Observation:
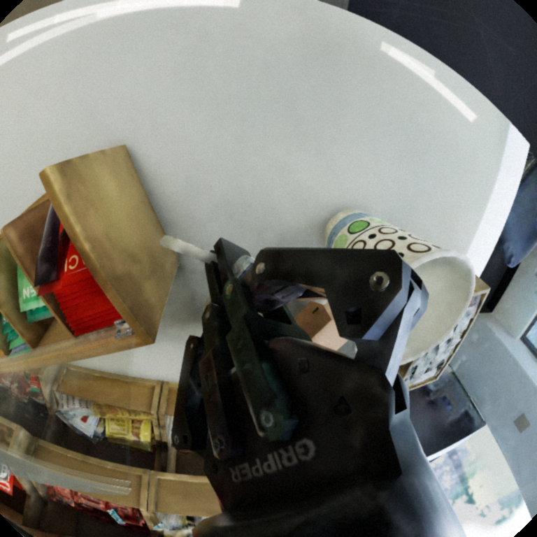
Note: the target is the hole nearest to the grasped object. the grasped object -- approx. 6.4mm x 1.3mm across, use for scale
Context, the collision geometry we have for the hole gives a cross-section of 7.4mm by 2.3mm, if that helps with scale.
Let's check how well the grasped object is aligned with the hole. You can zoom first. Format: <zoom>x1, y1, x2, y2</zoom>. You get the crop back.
<zoom>280, 240, 380, 340</zoom>
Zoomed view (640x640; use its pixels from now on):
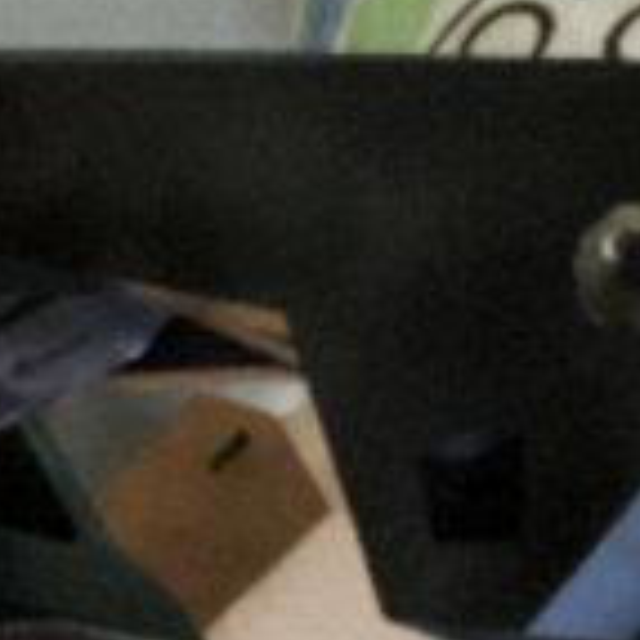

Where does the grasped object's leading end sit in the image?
(300, 398)

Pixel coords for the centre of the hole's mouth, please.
(229, 451)

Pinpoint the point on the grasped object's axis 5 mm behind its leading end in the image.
(279, 390)

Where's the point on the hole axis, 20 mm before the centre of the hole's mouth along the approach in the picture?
(126, 418)

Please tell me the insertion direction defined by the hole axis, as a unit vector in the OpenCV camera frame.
[0.76, 0.32, 0.56]

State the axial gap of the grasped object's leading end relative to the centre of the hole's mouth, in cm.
0.1 cm

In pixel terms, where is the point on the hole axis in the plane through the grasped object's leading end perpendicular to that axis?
(223, 449)

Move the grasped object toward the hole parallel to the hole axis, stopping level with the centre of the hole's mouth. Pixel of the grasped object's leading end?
(305, 400)

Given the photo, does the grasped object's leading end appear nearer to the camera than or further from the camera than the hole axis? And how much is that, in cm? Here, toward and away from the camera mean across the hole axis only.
nearer, 1.0 cm

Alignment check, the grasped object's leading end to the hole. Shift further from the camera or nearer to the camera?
further

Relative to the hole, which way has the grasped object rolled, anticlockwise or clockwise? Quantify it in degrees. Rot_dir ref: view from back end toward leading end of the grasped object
Can't tell exactly from this view: somewhere between 9° clockwise and 21° anticlockwise. I'd look again from closer, or from another side.

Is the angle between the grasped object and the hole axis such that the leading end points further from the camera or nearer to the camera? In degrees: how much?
Can't tell exactly from this view: probably between 2° nearer and 31° further. A closer look or another angle would help.
